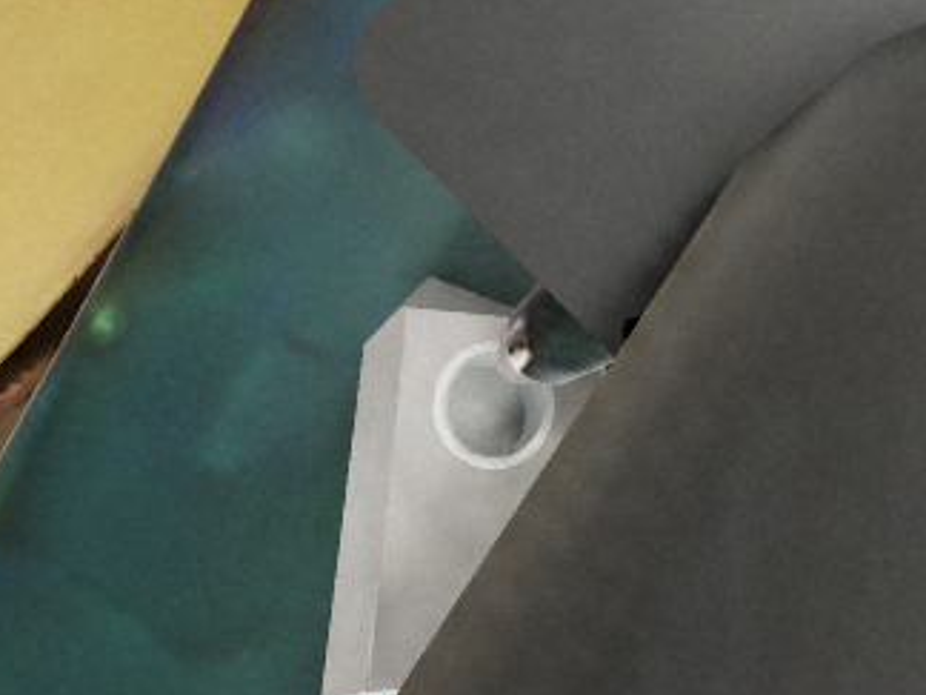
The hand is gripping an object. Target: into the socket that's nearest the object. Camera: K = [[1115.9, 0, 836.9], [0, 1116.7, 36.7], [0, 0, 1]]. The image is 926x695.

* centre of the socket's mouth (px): x=495, y=403
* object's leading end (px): x=515, y=362
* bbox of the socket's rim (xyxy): [442, 351, 545, 458]
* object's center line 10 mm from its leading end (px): x=544, y=342
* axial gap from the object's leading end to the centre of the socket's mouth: 3.1 mm
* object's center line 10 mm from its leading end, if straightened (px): x=535, y=348
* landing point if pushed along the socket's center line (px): x=509, y=366
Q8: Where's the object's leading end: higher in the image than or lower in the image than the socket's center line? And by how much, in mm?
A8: higher, 7.8 mm
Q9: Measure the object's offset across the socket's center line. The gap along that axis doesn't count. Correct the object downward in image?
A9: Yes
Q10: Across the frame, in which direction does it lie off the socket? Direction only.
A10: right
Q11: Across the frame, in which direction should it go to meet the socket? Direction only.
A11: left
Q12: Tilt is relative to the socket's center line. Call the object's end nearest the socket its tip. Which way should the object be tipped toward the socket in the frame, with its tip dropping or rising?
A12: rising
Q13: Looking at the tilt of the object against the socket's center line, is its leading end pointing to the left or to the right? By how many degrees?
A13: left, 10.0°
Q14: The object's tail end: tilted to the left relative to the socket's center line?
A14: no
